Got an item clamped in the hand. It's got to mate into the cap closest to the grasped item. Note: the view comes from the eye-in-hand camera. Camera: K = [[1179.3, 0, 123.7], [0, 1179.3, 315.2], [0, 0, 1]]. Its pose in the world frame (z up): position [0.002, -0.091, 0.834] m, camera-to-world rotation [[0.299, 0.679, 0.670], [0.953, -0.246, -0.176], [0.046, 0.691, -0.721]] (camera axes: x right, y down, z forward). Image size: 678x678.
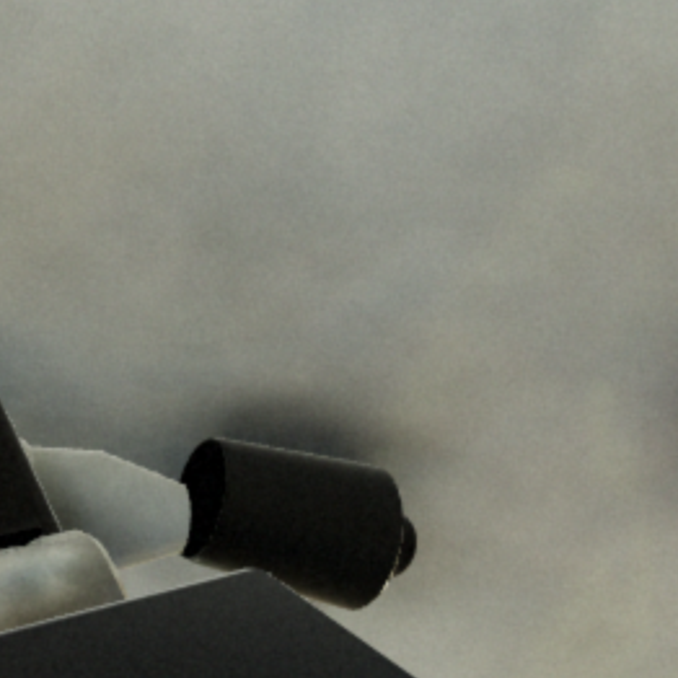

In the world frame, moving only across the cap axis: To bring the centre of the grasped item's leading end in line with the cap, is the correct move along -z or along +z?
-z
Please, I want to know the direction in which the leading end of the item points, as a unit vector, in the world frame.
[0.50, 0.87, -0.05]
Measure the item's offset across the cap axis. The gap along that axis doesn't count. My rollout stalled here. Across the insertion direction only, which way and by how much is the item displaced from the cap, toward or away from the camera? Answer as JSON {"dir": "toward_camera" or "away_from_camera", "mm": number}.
{"dir": "toward_camera", "mm": 6}
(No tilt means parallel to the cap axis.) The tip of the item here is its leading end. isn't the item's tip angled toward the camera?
yes
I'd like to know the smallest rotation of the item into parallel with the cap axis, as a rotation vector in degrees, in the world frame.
[2, -2, -11]
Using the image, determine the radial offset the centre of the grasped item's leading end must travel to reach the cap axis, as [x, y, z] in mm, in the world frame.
[2.1, -1.8, -6.1]
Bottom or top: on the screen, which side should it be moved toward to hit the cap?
top
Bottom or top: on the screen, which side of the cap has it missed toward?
bottom
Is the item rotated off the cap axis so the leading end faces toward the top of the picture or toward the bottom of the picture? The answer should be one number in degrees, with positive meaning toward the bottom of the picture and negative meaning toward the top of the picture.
-10
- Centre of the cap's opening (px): (198, 498)
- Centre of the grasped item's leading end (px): (180, 518)
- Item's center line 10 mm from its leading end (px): (97, 513)
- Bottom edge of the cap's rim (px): (185, 557)
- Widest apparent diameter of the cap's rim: 120 px
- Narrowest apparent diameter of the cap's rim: 47 px
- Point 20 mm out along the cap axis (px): (46, 461)
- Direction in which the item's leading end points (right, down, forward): [0.97, 0.09, 0.22]
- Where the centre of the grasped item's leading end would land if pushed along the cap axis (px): (213, 525)
